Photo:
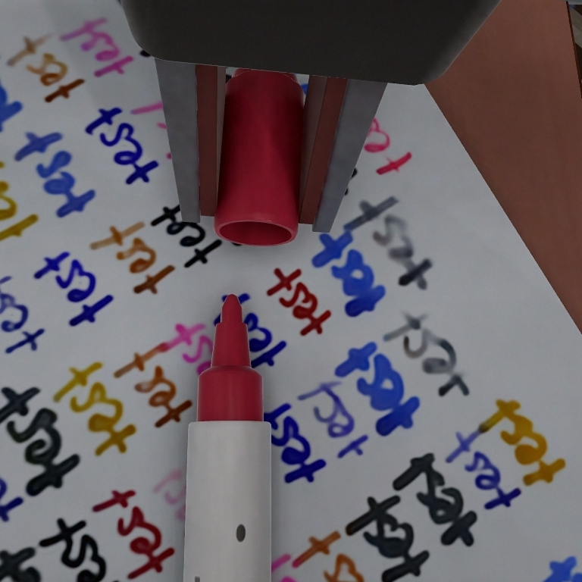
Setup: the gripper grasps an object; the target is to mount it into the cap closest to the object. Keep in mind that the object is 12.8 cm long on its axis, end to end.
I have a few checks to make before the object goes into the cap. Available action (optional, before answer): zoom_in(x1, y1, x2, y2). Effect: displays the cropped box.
zoom_in(120, 140, 380, 400)
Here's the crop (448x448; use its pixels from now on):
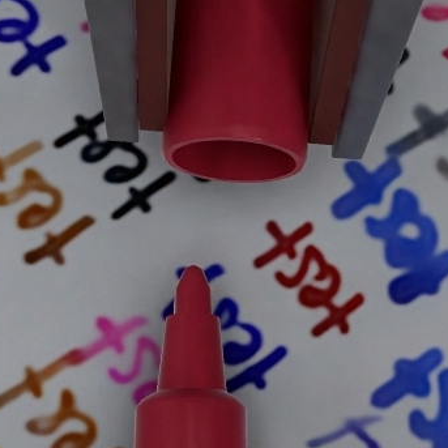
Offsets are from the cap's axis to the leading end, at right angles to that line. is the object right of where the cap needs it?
no
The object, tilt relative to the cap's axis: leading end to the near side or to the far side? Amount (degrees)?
1° to the far side
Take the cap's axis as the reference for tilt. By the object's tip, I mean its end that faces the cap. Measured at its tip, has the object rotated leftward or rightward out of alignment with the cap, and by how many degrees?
Leftward, 3°
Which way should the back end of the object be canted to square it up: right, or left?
It should be canted left.
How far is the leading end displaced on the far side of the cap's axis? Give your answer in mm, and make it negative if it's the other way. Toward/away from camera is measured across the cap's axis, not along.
14.2
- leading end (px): (193, 263)
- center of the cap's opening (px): (234, 161)
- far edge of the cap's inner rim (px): (231, 180)
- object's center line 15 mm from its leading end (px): (191, 385)
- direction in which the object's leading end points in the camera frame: [-0.01, -0.97, 0.24]
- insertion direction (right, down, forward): [0.05, -0.97, 0.24]
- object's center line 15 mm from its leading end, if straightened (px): (185, 385)
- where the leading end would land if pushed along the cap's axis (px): (198, 195)
